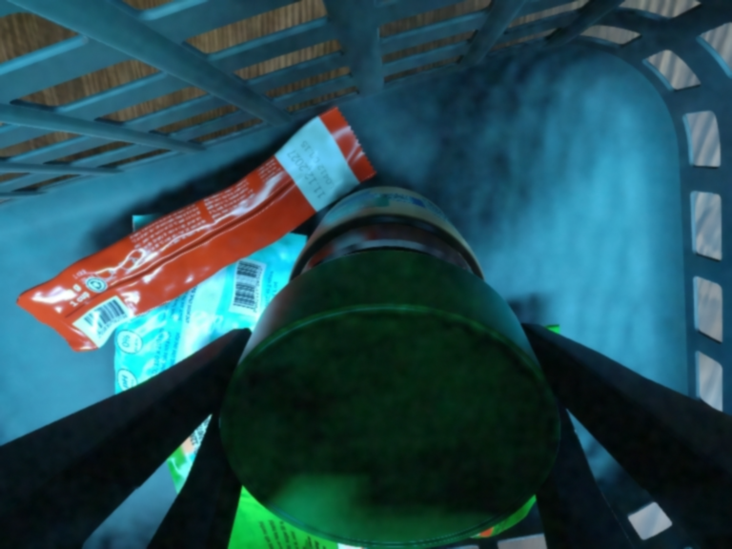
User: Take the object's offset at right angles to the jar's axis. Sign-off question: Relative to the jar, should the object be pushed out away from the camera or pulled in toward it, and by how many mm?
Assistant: In toward the camera, 0.6 mm
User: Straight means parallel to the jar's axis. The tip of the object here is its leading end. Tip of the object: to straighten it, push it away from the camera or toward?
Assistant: Away
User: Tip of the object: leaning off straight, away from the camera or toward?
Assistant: Toward
